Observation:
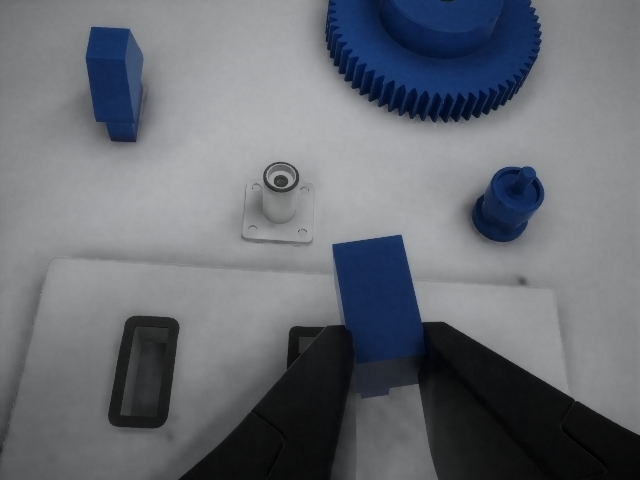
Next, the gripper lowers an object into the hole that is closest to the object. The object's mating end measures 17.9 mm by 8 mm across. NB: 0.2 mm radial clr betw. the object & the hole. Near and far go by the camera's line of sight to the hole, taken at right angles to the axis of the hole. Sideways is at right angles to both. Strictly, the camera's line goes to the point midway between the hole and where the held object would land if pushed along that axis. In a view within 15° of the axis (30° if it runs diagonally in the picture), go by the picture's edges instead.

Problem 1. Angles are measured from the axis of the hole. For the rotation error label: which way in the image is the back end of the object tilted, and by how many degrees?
Left, 7°
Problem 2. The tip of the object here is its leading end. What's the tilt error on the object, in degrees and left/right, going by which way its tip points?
7° right
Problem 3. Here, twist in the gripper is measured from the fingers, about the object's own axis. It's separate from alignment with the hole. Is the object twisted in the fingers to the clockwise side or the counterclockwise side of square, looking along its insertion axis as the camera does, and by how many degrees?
the counterclockwise side, 6 degrees
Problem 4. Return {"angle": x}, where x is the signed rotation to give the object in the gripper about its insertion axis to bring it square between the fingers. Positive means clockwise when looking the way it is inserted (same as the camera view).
{"angle": 6}
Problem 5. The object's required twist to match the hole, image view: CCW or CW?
CW
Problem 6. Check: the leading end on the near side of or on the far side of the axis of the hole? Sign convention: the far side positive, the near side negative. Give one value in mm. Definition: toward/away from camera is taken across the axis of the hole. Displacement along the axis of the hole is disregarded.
5.2
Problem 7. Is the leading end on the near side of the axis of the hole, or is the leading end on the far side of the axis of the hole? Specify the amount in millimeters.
5.2 mm to the far side
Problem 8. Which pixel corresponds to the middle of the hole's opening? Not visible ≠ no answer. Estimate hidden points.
[320, 378]
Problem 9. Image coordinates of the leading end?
[373, 351]
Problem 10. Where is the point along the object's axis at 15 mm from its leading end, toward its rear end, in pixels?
[376, 323]
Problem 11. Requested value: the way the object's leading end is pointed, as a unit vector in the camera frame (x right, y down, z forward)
[0.04, 0.47, 0.88]
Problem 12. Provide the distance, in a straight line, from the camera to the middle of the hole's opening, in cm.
14.4 cm
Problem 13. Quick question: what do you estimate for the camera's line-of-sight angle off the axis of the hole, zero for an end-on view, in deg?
17
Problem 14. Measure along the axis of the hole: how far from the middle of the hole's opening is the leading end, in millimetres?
13.3 mm
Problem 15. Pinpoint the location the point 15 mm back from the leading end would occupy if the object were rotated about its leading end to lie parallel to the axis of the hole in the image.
[386, 324]
